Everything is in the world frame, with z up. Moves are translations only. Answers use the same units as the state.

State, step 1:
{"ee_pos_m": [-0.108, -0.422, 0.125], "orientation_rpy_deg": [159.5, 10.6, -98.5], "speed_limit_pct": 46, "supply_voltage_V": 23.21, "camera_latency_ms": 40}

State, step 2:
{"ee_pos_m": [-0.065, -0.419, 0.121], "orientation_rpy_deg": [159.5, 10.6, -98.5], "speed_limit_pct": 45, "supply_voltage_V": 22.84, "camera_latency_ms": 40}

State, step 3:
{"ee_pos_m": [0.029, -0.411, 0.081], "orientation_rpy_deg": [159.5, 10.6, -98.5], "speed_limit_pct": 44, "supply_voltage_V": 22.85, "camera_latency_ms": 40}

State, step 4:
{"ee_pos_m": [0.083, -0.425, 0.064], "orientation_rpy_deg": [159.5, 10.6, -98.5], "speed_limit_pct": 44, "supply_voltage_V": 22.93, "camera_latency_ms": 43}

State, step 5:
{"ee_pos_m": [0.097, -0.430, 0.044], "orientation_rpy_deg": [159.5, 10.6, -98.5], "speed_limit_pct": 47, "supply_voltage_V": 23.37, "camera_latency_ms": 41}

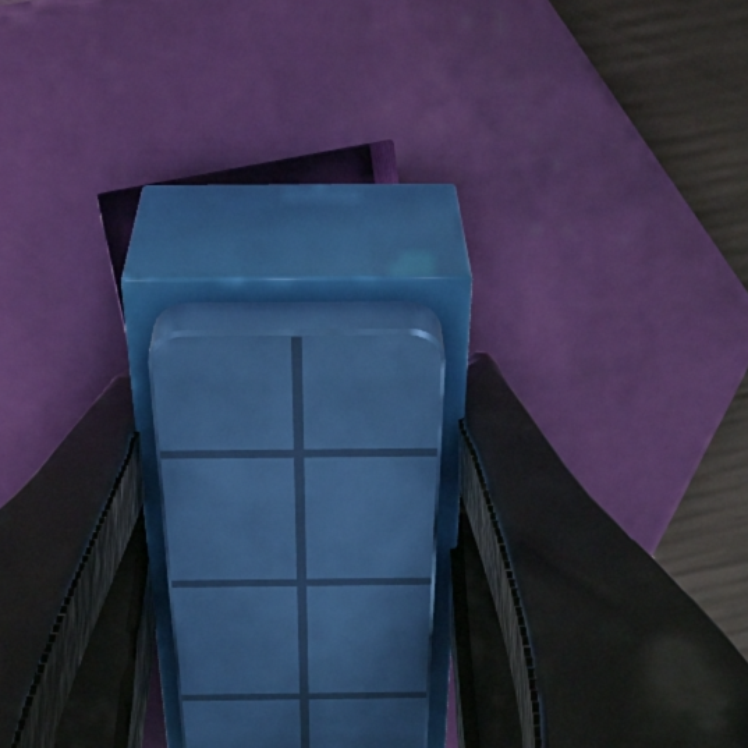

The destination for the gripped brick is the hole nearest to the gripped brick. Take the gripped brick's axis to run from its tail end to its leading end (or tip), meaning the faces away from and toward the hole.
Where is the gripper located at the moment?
[0.097, -0.430, 0.044]
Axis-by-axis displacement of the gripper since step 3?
[0.068, -0.019, -0.037]
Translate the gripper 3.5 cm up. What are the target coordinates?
[0.097, -0.430, 0.079]
